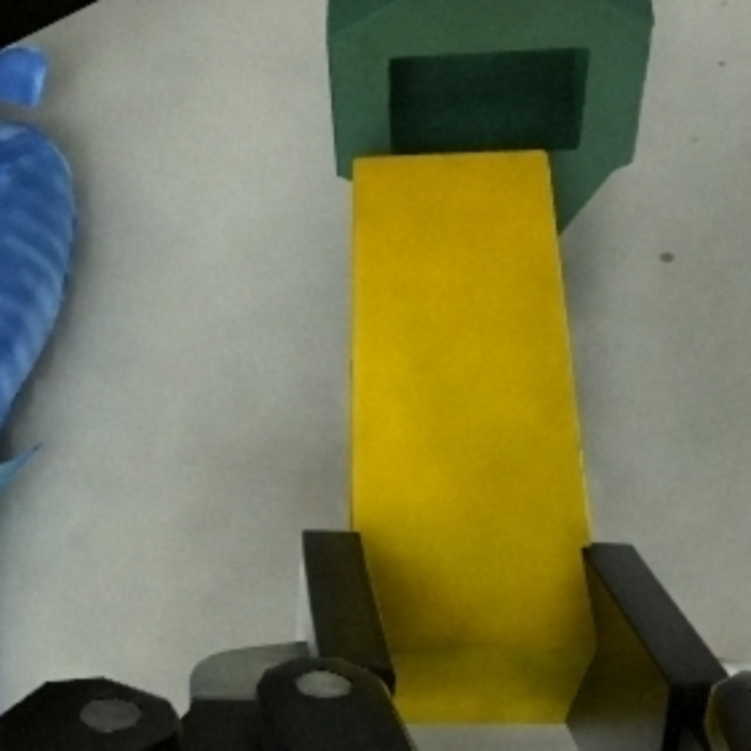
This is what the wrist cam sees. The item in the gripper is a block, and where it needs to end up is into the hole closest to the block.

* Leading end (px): (448, 199)
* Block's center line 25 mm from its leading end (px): (454, 321)
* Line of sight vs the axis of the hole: 41°
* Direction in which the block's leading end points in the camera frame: [0.05, -0.80, 0.60]
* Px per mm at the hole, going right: 6.9
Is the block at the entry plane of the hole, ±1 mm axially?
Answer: No
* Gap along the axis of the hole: 11.8 mm
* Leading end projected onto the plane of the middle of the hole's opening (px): (446, 144)
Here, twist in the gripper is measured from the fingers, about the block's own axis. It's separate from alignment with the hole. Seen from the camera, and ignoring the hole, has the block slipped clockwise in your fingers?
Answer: No
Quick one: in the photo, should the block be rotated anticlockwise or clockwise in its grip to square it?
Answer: It should be rotated clockwise in its grip.
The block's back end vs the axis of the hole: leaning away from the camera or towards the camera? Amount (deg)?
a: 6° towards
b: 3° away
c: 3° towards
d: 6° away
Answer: c
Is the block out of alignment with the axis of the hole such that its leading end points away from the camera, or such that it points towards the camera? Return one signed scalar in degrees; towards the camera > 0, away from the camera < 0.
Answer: -3
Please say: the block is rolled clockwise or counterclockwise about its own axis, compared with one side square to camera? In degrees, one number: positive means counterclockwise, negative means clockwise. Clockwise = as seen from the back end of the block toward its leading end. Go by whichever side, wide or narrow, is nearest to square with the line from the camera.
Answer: -3
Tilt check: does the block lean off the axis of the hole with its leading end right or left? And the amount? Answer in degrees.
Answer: 0°
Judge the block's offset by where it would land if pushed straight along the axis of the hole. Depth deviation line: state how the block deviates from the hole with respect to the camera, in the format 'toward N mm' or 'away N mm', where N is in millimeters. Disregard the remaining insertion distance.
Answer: away 6.9 mm
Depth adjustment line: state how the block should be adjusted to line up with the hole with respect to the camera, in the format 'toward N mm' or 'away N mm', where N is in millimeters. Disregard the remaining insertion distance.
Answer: toward 6.9 mm
